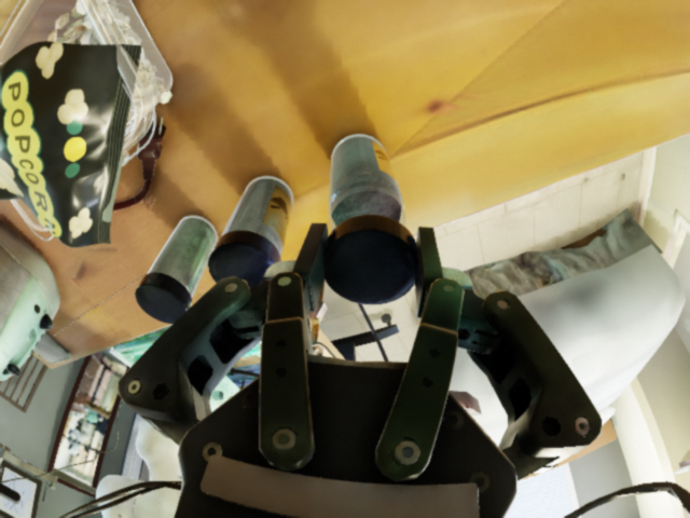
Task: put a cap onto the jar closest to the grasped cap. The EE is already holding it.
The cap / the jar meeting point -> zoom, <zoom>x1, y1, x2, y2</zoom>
<zoom>290, 160, 460, 330</zoom>
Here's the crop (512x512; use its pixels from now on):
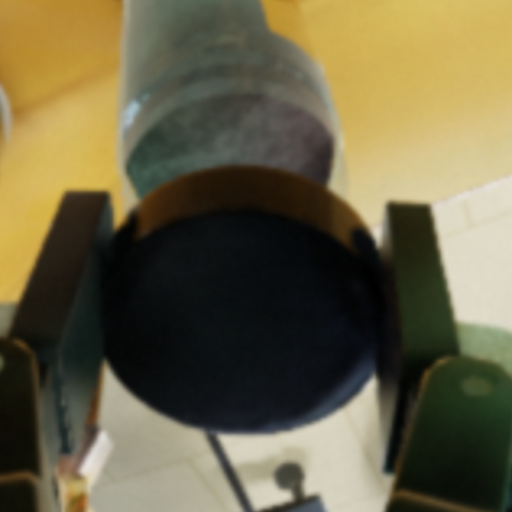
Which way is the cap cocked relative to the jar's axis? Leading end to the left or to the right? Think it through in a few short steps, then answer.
Leading end at [244, 283]
10 mm back along its center line: [241, 324]
If it were straight, that would be at [249, 326]
The difference has a component of 7.7 px to the left
At about 6.6 px/mm, that's 7.7 / 6.6 = 1.2 mm
Its tail end leans asin(1.2 / 10) = 7° that way, so its leading end points to the right
Answer: right
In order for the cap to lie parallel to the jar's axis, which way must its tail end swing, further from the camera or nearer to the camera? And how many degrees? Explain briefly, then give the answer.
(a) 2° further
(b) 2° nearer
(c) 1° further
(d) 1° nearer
If it were straight, the cap would be seen about 40° from end-on
It's seen about 38° from end-on
Its tail end leans 40 - 38 = 2° nearer to the camera, so its leading end points further from the camera
Answer: a
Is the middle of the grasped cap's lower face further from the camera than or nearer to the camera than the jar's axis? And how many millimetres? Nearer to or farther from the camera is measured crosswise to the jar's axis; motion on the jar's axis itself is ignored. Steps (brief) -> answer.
Leading end at [244, 283], jar at [232, 167]
Gap along the axis ≈ 26.2 mm
Pushed straight on, it lands at [231, 191]
Its miss has a component of 24.2 px further from the camera
Scale that way ≈ 4.61 px/mm
Offset = 24.2 / 4.61 = 5.2 mm
Answer: 5.2 mm further
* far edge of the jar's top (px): [243, 247]
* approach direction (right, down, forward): [-0.02, -0.65, 0.76]
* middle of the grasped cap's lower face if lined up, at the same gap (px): [245, 257]
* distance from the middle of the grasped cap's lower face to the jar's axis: 5.3 mm
